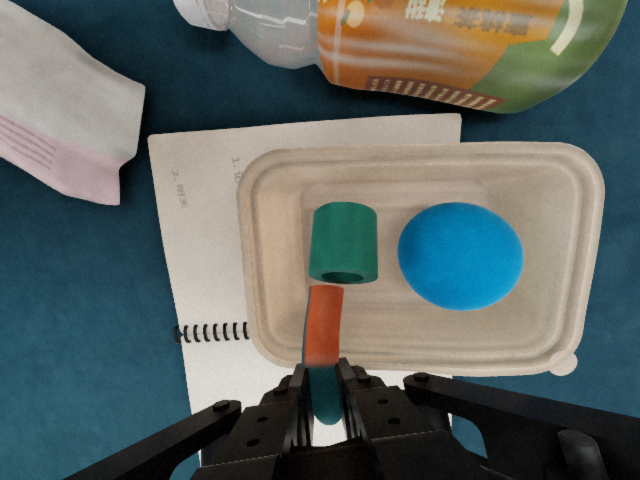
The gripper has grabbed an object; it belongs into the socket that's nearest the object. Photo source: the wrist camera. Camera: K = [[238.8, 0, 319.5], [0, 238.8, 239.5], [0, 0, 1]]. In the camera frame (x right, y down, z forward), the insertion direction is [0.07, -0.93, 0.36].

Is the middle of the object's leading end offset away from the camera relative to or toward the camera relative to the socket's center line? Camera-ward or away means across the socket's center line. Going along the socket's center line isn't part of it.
away
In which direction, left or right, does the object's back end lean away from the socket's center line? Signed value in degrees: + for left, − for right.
-1
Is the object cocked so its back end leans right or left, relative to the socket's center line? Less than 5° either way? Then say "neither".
neither
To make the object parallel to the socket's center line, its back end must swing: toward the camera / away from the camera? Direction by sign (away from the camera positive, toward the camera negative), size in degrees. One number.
-1
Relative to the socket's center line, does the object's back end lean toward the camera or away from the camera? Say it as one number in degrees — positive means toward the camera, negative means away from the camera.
-1
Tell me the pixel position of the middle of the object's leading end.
(326, 287)
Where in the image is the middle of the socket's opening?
(342, 277)
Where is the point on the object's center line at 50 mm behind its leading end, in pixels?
(321, 394)
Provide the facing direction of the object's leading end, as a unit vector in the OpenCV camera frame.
[0.06, -0.94, 0.34]
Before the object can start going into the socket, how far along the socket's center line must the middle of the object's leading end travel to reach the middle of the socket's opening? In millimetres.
3.3 mm
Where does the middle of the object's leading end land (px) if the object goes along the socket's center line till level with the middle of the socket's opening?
(326, 281)
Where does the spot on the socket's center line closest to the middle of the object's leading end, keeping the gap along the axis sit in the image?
(342, 283)
